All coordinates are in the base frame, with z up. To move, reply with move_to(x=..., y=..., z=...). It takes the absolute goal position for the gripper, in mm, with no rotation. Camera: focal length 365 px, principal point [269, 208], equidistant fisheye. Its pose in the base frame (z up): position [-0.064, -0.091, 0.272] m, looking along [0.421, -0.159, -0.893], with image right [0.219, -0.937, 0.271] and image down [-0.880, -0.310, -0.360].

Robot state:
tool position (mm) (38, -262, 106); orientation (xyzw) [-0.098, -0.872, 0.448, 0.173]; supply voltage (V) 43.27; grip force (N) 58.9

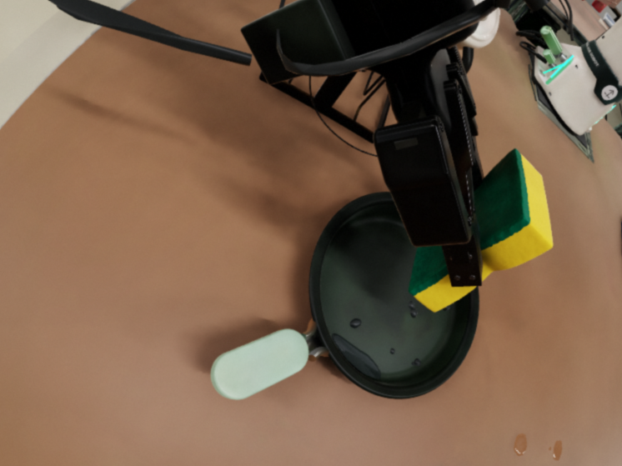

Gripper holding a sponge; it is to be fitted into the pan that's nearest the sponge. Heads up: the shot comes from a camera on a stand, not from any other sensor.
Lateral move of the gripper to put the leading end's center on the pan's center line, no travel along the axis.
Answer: move_to(x=19, y=-259, z=106)
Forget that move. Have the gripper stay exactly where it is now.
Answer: move_to(x=38, y=-262, z=106)
